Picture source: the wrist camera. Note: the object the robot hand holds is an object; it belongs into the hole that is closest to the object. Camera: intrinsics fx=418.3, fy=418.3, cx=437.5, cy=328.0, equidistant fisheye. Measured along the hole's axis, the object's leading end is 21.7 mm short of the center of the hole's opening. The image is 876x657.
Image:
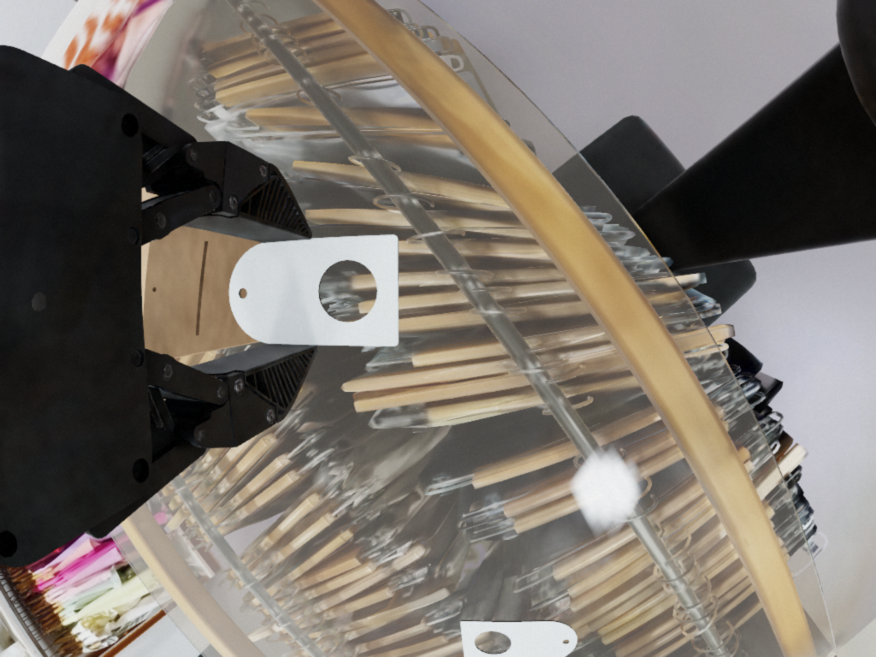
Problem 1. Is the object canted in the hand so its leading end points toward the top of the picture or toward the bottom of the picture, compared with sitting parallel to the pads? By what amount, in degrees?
1° up

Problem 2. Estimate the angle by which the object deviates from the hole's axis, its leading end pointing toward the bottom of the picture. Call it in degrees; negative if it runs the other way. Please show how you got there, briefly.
Leading end at [229, 293]
50 mm back along its center line: [317, 291]
If it were straight, that would be at [311, 309]
The difference has a component of 18.7 px toward the top of the picture
At about 2.18 px/mm, that's 18.7 / 2.18 = 8.6 mm
Its rear end leans asin(8.6 / 50) = 10° that way, so its leading end points toward the bottom of the picture
=> 10

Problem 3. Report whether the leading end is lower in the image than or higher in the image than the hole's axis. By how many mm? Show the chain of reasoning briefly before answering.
Leading end at [229, 293], hole at [200, 288]
Gap along the axis ≈ 21.7 mm
Pushed straight in, it lands at [200, 288]
Its miss has a component of 0.4 px toward the top of the picture
Scale that way ≈ 1.87 px/mm
Offset = 0.4 / 1.87 = 0.2 mm
=> 0.2 mm higher

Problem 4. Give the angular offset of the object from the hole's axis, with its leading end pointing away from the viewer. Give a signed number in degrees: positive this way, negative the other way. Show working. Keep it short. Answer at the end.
Leading end at [229, 293]
50 mm back along its center line: [317, 291]
If it were straight, that would be at [311, 309]
The difference has a component of 4.6 px away from the viewer
At about 1.02 px/mm, that's 4.6 / 1.02 = 4.5 mm
Its rear end leans asin(4.5 / 50) = 5° that way, so its leading end points toward the viewer
=> -5

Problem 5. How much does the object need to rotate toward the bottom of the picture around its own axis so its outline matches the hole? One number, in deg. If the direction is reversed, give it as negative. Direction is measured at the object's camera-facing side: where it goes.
0

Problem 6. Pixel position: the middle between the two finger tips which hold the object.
[291, 292]

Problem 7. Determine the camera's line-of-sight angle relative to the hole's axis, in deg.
46

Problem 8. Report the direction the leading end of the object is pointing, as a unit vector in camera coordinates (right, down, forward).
[-0.99, -0.01, 0.10]

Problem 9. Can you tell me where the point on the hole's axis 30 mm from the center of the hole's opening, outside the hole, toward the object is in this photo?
[241, 296]
